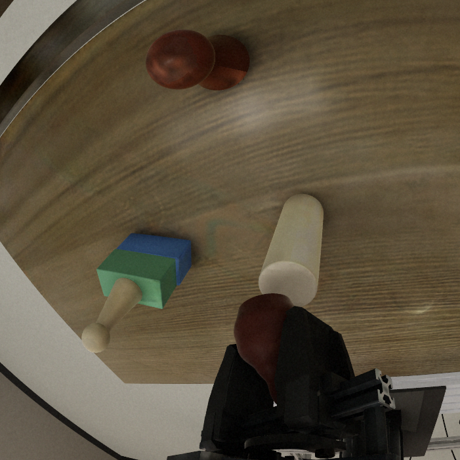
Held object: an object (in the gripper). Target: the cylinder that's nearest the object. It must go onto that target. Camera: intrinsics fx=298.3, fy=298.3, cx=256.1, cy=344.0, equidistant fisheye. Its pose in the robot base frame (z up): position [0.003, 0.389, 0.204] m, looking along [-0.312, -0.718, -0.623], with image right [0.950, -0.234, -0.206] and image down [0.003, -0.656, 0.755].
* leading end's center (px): (265, 308)
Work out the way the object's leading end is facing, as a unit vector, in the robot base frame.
[-0.27, 0.37, -0.89]
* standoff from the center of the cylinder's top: 14 mm
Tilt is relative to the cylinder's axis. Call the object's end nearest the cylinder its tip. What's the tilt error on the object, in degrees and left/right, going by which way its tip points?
23.0° left
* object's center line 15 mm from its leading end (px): (271, 337)
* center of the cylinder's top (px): (287, 287)
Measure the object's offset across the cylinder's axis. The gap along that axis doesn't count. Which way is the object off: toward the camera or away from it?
Away from the camera, 4 mm.
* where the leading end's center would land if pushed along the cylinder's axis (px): (270, 289)
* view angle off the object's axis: 61.6 deg
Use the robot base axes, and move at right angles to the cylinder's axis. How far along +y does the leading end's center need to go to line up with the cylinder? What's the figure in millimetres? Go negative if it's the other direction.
1
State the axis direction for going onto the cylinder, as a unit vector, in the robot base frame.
[0.00, 0.00, -1.00]
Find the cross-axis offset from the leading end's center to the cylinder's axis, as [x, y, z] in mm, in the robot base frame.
[9.0, 0.9, 0.0]
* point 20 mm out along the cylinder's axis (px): (281, 315)
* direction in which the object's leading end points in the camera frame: [-0.16, -0.91, 0.37]
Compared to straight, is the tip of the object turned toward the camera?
Yes
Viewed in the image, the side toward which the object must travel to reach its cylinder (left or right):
Right
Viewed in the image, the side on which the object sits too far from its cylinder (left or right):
Left
